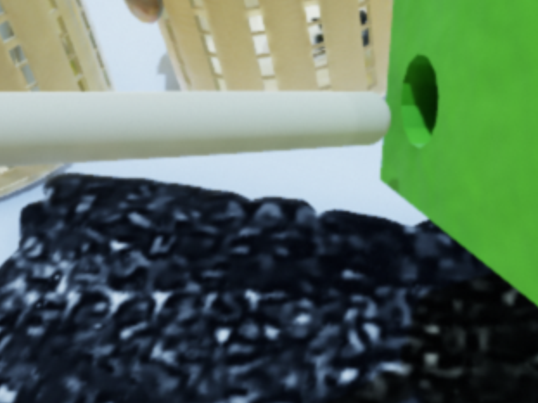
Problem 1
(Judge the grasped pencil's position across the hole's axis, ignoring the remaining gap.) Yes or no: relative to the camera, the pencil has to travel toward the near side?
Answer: Yes
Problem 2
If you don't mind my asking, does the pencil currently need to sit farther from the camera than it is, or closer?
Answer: closer
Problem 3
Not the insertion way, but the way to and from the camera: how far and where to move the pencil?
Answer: 2.9 mm closer to the camera
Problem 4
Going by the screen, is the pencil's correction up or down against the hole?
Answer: The correction is up on the screen.
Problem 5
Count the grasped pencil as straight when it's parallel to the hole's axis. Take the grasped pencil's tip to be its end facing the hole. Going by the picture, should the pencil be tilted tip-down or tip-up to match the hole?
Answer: tip-down
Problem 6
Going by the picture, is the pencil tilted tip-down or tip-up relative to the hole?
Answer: tip-up
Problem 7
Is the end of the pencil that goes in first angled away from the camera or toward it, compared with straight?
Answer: away
